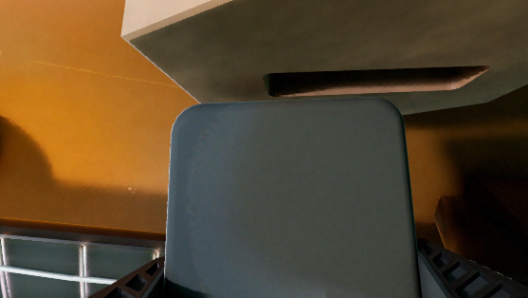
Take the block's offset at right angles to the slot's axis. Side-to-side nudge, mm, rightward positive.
25.1 mm
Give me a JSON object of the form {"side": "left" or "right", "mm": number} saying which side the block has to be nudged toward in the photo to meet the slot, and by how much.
{"side": "right", "mm": 25.1}
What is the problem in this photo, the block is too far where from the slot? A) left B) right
A
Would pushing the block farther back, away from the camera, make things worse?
No
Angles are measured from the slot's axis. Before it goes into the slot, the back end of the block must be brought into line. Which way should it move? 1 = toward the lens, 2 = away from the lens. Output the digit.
1
